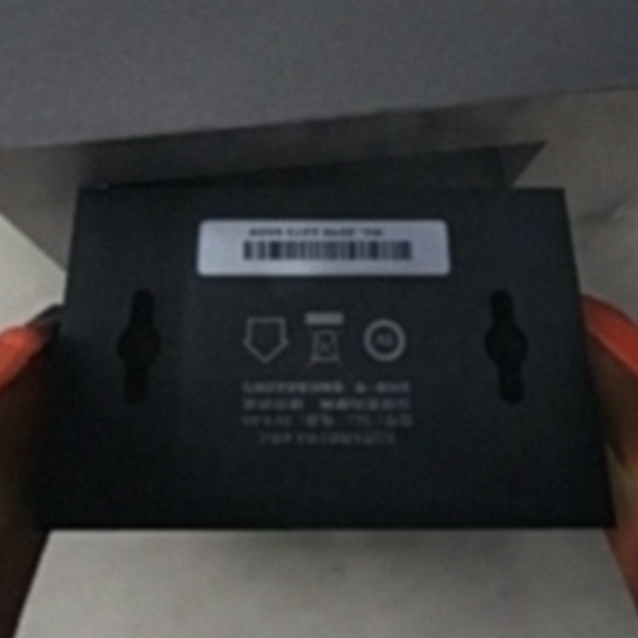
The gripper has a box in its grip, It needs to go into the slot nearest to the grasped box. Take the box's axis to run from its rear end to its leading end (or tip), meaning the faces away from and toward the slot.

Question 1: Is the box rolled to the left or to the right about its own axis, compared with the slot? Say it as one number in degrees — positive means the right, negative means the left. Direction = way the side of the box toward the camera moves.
-1

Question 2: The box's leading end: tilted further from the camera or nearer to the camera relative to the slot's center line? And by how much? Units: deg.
1° further

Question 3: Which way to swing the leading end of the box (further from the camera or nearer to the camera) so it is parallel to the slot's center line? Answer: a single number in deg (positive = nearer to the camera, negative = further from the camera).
1

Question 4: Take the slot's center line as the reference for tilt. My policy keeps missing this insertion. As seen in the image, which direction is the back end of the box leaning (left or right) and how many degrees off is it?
Left, 7 degrees

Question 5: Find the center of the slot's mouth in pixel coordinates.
(314, 189)

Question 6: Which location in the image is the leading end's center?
(319, 210)

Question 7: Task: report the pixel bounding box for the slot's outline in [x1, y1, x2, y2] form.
[75, 140, 548, 231]

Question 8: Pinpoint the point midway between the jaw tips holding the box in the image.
(322, 338)

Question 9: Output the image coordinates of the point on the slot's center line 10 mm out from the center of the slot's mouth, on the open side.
(321, 239)

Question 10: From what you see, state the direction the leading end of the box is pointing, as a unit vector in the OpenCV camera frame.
[0.00, -0.93, 0.38]

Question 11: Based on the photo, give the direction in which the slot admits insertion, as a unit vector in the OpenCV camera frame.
[-0.12, -0.92, 0.37]

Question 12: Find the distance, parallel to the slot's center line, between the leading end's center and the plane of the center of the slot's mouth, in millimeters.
5.0 mm

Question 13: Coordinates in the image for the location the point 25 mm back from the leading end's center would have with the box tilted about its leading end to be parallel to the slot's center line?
(338, 347)

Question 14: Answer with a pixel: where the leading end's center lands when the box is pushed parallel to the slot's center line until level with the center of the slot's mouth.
(316, 185)
